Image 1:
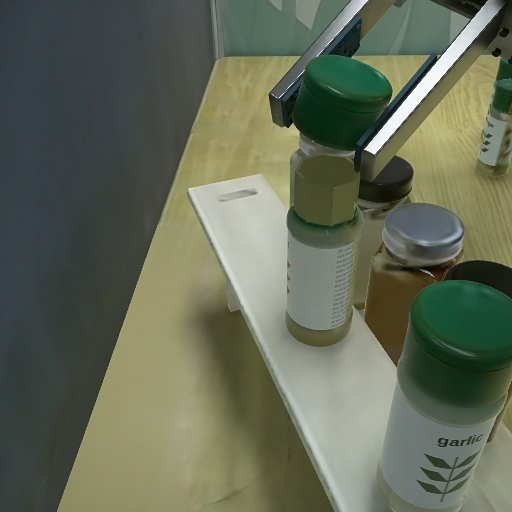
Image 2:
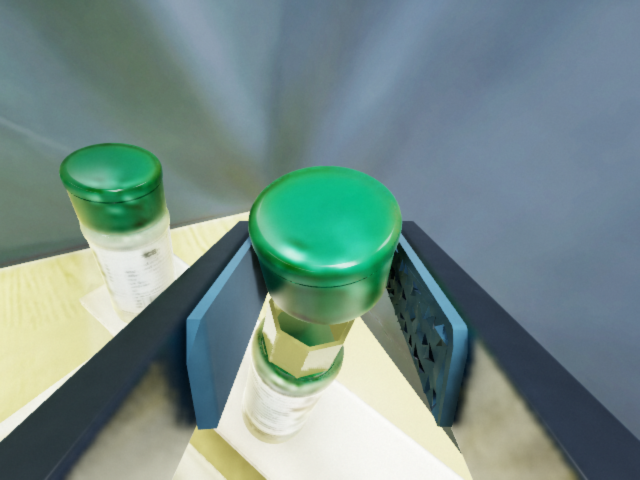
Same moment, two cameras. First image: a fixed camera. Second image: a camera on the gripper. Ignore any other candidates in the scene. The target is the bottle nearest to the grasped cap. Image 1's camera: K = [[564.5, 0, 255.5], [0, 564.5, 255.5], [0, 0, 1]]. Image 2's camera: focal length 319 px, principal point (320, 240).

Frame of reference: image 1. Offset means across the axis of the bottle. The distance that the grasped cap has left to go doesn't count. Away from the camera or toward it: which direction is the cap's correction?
Away from the camera.
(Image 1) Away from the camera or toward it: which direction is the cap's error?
Toward the camera.
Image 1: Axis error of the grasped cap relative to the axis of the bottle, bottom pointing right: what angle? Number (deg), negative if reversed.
-15
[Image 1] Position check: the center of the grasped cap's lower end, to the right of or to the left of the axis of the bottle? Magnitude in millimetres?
0.2 mm right
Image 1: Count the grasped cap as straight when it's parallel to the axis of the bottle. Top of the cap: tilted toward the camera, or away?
Toward
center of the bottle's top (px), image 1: (328, 169)
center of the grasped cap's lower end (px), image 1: (331, 126)
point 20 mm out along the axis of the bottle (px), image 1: (331, 126)
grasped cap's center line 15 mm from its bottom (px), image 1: (343, 94)
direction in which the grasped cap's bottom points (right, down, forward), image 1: [-0.22, 0.70, 0.68]
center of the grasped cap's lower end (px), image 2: (326, 268)
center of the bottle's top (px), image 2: (313, 309)
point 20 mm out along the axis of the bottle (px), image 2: (327, 270)
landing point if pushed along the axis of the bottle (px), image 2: (311, 308)
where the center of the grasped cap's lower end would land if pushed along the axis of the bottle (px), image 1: (328, 169)
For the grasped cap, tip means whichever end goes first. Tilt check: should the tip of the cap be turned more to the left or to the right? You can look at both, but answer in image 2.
left
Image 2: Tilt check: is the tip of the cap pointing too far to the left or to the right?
right
